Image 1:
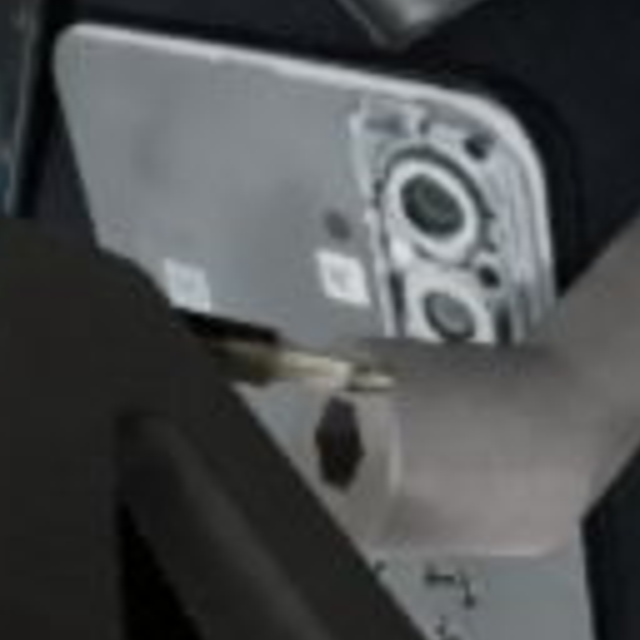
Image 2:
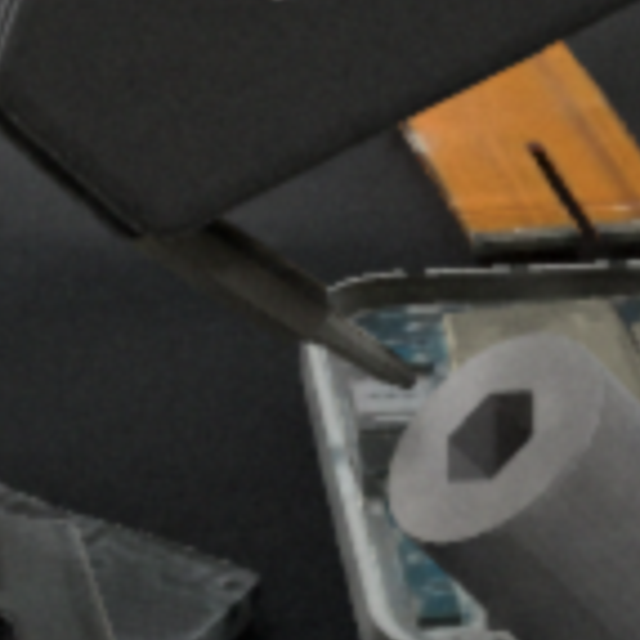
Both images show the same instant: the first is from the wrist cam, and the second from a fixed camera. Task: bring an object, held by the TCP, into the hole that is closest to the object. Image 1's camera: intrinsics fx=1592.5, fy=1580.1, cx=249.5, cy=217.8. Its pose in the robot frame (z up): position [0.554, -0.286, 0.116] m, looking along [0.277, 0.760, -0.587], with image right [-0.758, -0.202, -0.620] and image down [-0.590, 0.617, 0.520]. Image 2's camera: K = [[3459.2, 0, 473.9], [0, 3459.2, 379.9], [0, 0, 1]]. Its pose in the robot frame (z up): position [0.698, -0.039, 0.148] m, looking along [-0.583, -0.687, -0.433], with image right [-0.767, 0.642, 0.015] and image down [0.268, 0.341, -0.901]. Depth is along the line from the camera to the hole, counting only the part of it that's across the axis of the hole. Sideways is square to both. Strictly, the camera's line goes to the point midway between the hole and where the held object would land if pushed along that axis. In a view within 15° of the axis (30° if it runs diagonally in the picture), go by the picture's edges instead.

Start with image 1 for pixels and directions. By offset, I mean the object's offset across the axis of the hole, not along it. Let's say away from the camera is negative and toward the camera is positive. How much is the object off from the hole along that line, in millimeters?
+9 mm
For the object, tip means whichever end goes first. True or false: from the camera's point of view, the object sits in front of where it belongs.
True
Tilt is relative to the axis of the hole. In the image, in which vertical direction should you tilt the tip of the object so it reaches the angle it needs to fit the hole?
Up
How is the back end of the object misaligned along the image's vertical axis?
Tilted up
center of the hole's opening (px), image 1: (338,443)
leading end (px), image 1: (388,384)
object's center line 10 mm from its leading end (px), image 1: (257,355)
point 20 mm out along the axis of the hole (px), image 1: (83,437)
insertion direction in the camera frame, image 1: [0.91, 0.08, 0.42]
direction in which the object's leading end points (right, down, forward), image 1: [0.91, 0.23, 0.33]
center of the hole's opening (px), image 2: (490,436)
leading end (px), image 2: (411,382)
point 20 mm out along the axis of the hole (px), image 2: (294,242)
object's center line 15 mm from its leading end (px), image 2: (242,273)
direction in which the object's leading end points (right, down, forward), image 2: [0.69, 0.45, 0.56]
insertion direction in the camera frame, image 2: [0.58, 0.58, 0.57]
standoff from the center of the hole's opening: 1 mm
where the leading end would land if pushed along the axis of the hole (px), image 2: (417,388)
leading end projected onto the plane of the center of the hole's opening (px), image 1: (397,385)
